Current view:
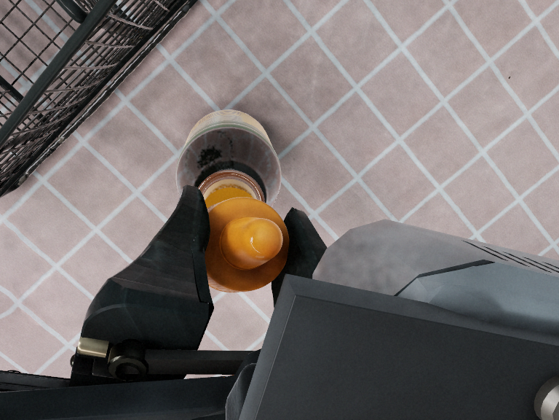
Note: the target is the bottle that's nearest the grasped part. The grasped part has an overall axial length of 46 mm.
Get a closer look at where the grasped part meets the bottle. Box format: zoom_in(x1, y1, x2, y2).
zoom_in(130, 120, 410, 400)
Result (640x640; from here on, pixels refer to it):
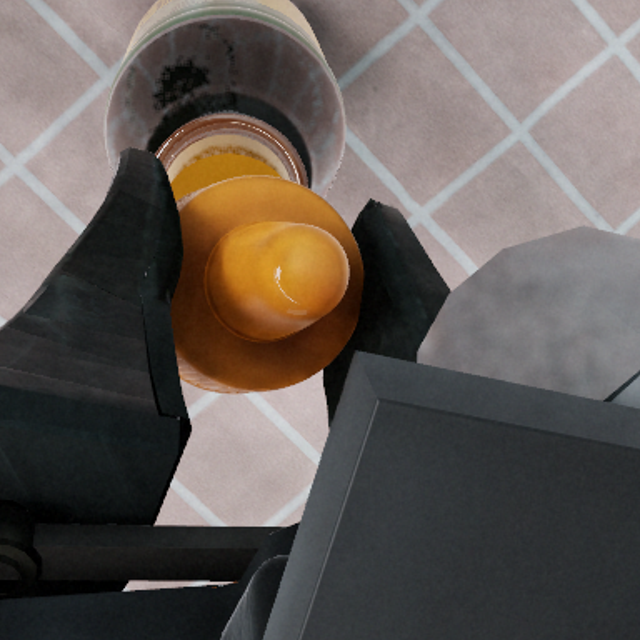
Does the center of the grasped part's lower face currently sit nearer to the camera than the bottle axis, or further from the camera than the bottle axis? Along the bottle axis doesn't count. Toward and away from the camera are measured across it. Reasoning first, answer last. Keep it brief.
Leading end at (234, 288), bottle at (228, 221)
Gap along the axis ≈ 39.5 mm
Pushed straight on, it lands at (231, 212)
Its miss has a component of 9.0 px nearer to the camera
Scale that way ≈ 5.28 px/mm
Offset = 9.0 / 5.28 = 1.7 mm
Answer: Nearer
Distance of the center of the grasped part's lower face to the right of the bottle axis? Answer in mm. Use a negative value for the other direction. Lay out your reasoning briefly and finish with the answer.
Leading end at (234, 288), bottle at (228, 221)
Gap along the axis ≈ 39.5 mm
Pushed straight on, it lands at (231, 212)
Its miss has a component of 3.9 px to the right
Scale that way ≈ 5.54 px/mm
Offset = 3.9 / 5.54 = 0.7 mm
Answer: +0.7
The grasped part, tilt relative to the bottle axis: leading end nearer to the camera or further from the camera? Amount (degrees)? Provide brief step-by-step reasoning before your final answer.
Leading end at (234, 288)
30 mm back along its center line: (278, 278)
If it were straight, that would be at (237, 368)
The difference has a component of 80.9 px nearer to the camera
At about 7.21 px/mm, that's 80.9 / 7.21 = 11.2 mm
Its tail end leans asin(11.2 / 30) = 22° that way, so its leading end points further from the camera
Answer: Further, 22°
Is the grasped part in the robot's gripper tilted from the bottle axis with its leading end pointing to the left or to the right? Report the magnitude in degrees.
Left, 11°
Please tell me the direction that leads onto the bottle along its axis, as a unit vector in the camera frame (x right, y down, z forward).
[-0.09, -0.28, 0.95]
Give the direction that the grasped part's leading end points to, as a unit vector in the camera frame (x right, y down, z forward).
[-0.27, 0.11, 0.96]
